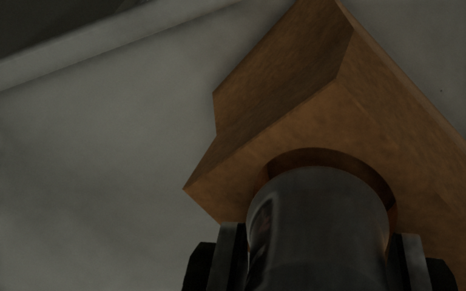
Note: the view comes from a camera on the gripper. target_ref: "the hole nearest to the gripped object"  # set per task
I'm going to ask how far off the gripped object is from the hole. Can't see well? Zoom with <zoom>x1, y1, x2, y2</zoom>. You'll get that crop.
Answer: <zoom>190, 41, 440, 291</zoom>
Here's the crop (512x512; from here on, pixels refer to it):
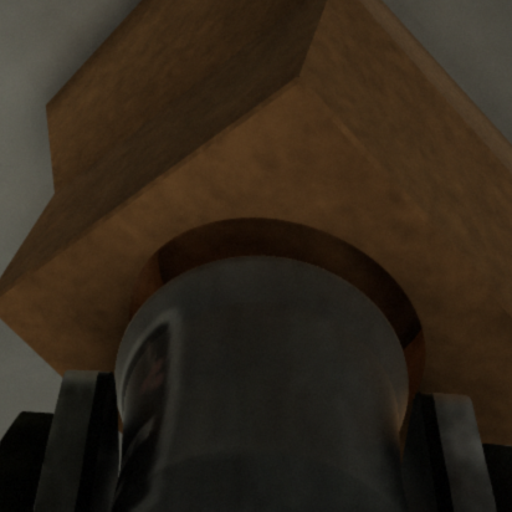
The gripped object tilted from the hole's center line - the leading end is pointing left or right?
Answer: Left
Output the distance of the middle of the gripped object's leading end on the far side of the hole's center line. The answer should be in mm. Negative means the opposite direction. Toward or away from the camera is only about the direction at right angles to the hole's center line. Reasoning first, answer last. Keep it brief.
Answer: Leading end at (258, 381), hole at (271, 341)
Gap along the axis ≈ 7.1 mm
Pushed straight in, it lands at (267, 351)
Its miss has a component of 10.9 px to the far side
Scale that way ≈ 4.74 px/mm
Offset = 10.9 / 4.74 = 2.3 mm
Answer: +2.3
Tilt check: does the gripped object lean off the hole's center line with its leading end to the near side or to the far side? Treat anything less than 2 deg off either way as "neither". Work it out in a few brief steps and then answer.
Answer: Leading end at (258, 381)
20 mm back along its center line: (258, 461)
If it were straight, that would be at (230, 476)
The difference has a component of 19.6 px to the near side
At about 4.93 px/mm, that's 19.6 / 4.93 = 4.0 mm
Its rear end leans asin(4.0 / 20) = 12° that way, so its leading end points to the far side
Answer: Far side
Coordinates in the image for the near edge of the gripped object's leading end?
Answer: (290, 256)
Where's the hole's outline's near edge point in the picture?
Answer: (305, 225)
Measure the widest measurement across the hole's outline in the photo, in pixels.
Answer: 303
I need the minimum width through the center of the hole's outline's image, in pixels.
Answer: 223
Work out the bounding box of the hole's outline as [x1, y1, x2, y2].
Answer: [129, 217, 425, 449]
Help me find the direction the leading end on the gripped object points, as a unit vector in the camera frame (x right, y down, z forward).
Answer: [0.14, -0.41, 0.90]
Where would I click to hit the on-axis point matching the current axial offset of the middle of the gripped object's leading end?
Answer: (262, 371)
